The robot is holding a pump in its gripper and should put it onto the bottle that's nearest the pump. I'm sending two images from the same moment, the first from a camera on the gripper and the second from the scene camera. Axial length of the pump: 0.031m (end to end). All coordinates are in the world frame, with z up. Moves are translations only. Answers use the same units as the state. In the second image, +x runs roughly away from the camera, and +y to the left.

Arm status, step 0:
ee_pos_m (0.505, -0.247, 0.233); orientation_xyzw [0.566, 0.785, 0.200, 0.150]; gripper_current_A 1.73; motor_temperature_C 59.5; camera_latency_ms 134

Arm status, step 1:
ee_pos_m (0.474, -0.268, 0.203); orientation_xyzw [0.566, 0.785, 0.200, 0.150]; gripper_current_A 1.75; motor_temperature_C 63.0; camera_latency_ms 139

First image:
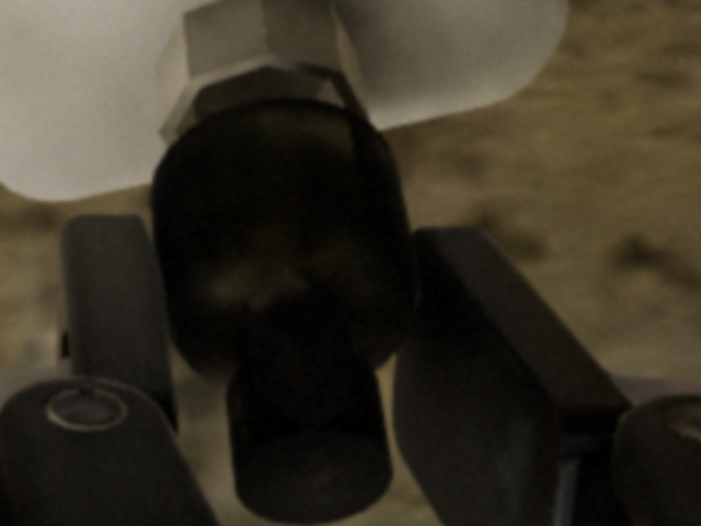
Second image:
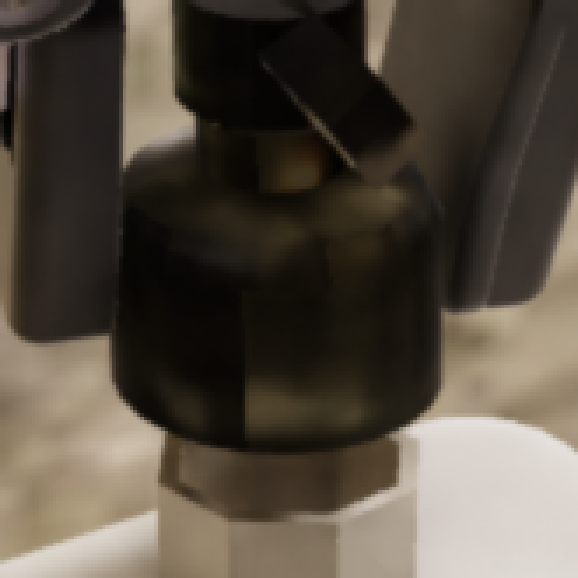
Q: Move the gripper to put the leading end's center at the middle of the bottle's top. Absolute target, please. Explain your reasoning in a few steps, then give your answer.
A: Now at (0.474, -0.268, 0.203)
Move by (-0.002, -0.001, -0.006)
x: 0.474 - 0.002 = 0.472
y: -0.268 - 0.001 = -0.269
z: 0.203 - 0.006 = 0.197
Answer: (0.472, -0.269, 0.197)

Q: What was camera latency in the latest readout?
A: 139 ms

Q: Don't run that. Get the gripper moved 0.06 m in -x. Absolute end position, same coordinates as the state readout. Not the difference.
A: (0.414, -0.268, 0.203)
